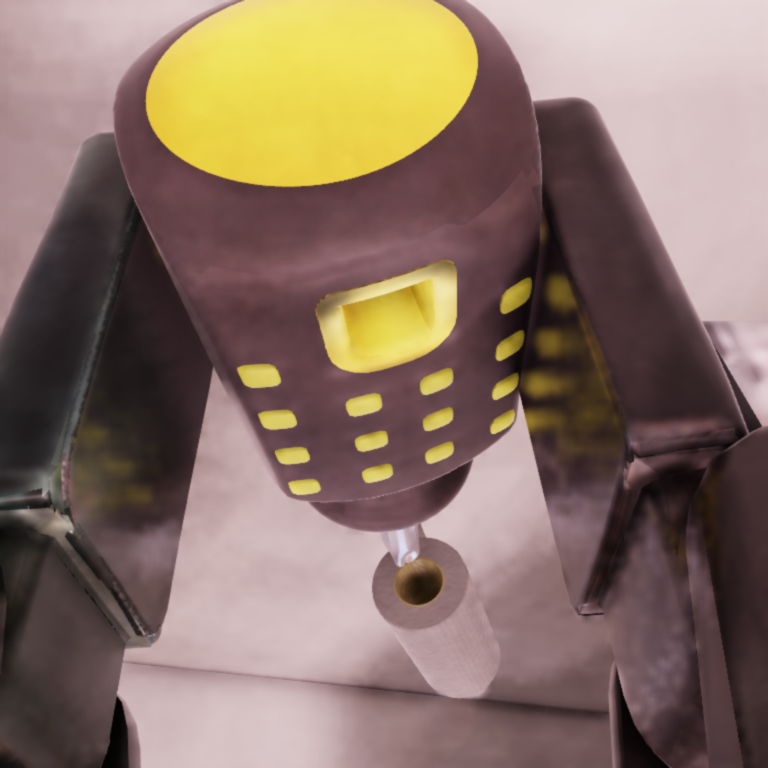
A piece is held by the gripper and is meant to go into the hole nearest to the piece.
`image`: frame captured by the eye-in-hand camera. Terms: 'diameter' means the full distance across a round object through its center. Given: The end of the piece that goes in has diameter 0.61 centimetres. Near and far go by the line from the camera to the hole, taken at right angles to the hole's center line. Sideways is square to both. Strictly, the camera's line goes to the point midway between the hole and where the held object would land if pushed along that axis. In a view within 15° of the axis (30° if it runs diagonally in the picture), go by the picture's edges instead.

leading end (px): (404, 561)
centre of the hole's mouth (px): (418, 581)
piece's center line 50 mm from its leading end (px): (379, 423)
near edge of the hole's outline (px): (429, 601)
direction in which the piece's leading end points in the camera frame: [0.09, 0.53, 0.84]
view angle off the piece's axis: 20 deg
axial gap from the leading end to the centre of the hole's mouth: 6.1 mm
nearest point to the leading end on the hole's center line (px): (411, 567)
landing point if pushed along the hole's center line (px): (412, 575)
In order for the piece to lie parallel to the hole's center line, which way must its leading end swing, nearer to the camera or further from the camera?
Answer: nearer
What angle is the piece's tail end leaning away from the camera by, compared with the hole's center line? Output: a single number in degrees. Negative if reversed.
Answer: -10
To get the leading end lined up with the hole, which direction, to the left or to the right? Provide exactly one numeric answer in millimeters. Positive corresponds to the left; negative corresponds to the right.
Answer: -0.4
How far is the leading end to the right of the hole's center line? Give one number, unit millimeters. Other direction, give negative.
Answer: -0.4
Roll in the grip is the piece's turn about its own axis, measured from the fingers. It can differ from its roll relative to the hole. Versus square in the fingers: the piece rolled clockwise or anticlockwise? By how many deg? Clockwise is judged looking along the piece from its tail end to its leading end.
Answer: anticlockwise, 24 deg
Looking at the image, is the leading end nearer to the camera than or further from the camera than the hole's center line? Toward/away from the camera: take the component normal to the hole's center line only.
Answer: further
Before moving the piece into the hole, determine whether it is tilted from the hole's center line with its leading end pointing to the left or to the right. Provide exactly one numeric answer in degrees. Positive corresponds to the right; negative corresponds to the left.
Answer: -6
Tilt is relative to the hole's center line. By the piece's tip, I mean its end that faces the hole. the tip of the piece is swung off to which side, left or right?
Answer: left
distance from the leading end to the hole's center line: 1.8 mm
